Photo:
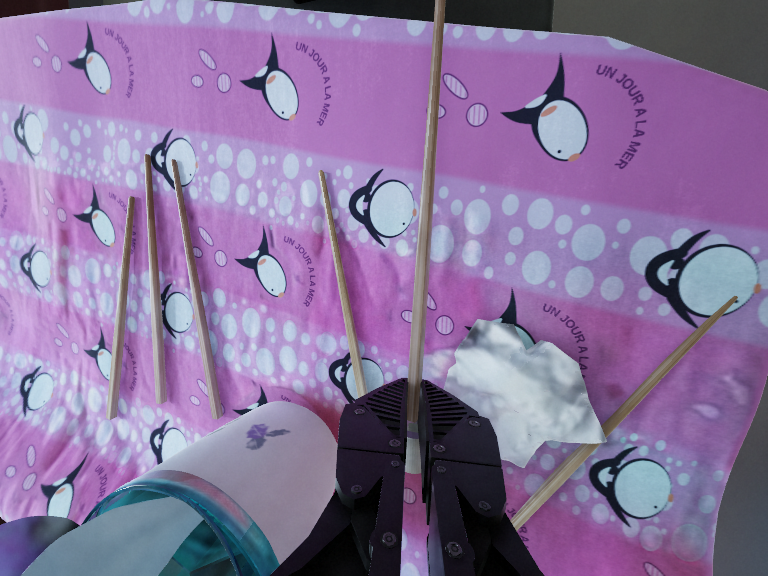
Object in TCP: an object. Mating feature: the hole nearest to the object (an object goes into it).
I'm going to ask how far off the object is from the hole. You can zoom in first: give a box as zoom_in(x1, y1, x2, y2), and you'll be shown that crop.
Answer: zoom_in(360, 370, 460, 470)
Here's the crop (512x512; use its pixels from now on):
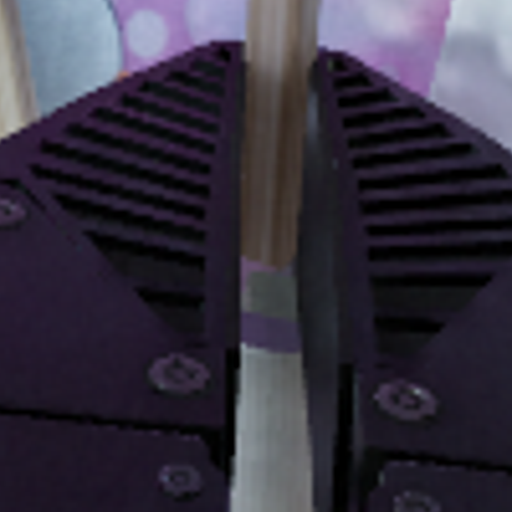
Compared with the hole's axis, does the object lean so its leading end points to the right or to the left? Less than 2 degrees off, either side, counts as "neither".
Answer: neither
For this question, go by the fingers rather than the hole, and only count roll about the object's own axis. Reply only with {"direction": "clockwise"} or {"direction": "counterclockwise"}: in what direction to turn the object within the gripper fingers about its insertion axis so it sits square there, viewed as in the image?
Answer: {"direction": "counterclockwise"}
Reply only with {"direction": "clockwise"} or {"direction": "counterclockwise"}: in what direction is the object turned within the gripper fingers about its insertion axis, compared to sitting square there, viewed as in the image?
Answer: {"direction": "clockwise"}
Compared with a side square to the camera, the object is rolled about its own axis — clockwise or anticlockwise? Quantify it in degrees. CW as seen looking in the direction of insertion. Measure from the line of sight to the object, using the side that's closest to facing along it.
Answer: Can't tell exactly from this view: somewhere between 43 degrees clockwise and 10 degrees clockwise. A closer look or another angle would help.
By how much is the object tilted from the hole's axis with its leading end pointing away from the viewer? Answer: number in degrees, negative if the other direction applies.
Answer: 1
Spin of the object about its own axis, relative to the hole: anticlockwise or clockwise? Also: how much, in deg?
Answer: Can't tell exactly from this view: somewhere between 21 degrees clockwise and 12 degrees anticlockwise. A closer look or another angle would help.
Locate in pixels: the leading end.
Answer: (266, 262)
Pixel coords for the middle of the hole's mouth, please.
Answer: (278, 295)
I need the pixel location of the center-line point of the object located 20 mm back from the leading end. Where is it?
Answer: (277, 106)
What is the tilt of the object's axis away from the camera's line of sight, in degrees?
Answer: 56
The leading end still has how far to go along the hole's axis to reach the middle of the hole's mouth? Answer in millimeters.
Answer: 2.9 mm
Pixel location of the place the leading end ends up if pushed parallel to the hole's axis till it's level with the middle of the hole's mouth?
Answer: (265, 285)
